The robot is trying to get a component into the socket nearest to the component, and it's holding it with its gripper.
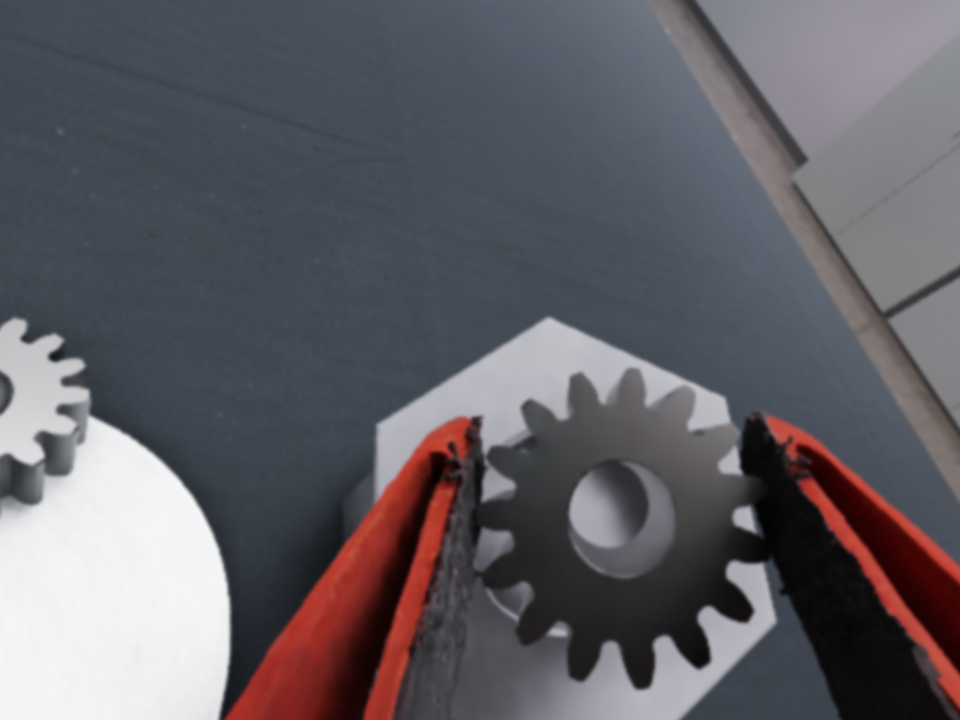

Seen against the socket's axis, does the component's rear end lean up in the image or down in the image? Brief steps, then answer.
Leading end at [607, 502]
20 mm back along its center line: [618, 513]
If it were straight, that would be at [631, 491]
The difference has a component of 21.7 px down in the image
At about 7.04 px/mm, that's 21.7 / 7.04 = 3.1 mm
Its rear end leans asin(3.1 / 20) = 9° that way, so its leading end points up in the image
So: Down

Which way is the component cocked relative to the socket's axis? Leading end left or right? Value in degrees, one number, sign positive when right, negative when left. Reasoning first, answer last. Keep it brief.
Leading end at [607, 502]
20 mm back along its center line: [618, 513]
If it were straight, that would be at [631, 491]
The difference has a component of 13.8 px left
At about 6.5 px/mm, that's 13.8 / 6.5 = 2.1 mm
Its rear end leans asin(2.1 / 20) = 6° that way, so its leading end points right
So: 6

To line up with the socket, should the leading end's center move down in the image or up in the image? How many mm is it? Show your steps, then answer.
Leading end at [607, 502], socket at [569, 520]
Gap along the axis ≈ 25.1 mm
Pushed straight in, it lands at [587, 512]
Its miss has a component of 7.7 px up in the image
Scale that way ≈ 4.82 px/mm
Offset = 7.7 / 4.82 = 1.6 mm
So: Down, 1.6 mm

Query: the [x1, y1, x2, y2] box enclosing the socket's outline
[466, 419, 667, 637]

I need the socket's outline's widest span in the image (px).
219 px

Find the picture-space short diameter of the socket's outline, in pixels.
199 px

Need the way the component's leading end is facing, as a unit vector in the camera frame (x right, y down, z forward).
[0.01, 0.28, 0.96]

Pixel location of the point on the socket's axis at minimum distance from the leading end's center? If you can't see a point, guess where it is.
[586, 511]
